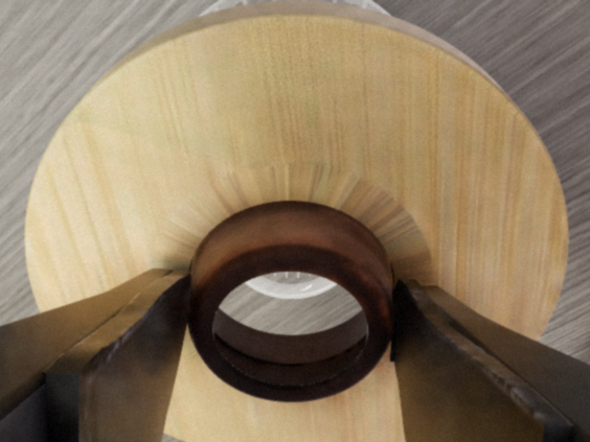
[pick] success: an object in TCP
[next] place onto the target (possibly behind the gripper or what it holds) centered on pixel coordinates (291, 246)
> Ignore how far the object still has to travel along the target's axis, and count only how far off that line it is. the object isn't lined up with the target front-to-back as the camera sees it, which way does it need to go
forward, toward the camera
